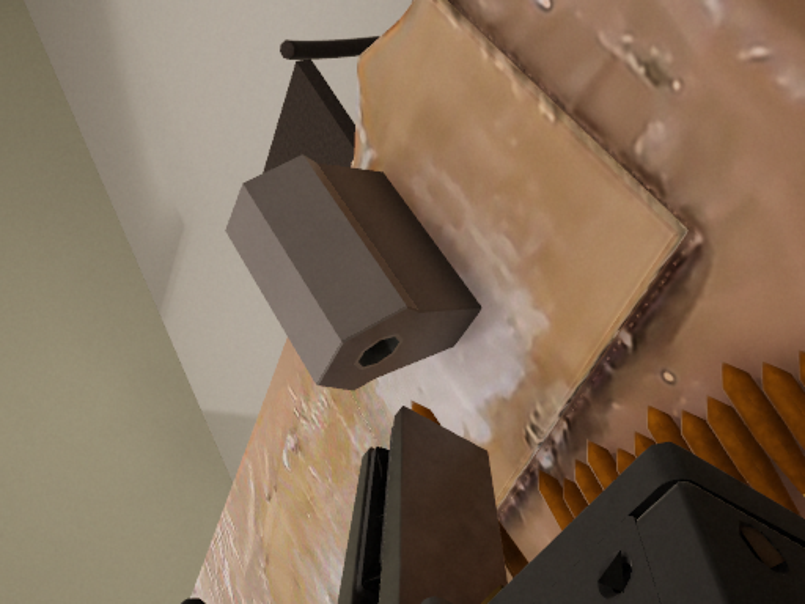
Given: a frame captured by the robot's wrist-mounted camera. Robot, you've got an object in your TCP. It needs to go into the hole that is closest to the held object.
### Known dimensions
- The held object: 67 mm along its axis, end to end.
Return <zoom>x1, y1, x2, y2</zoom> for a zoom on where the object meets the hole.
<zoom>300, 300, 460, 460</zoom>
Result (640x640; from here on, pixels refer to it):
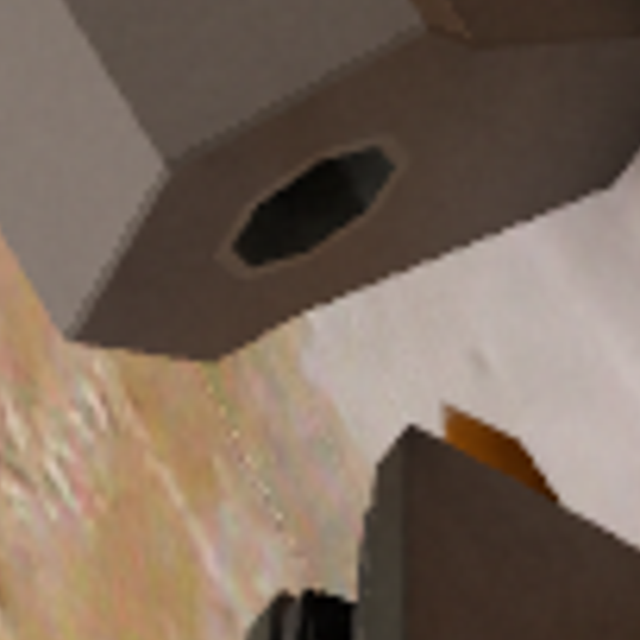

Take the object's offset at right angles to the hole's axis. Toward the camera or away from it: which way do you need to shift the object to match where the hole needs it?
Toward

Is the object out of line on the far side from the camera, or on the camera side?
On the far side from the camera, 3.3 mm.

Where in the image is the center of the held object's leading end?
[441, 401]

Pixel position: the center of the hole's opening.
[313, 207]

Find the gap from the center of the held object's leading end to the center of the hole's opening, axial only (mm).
14.8

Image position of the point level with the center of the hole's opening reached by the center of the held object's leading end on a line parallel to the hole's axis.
[327, 222]
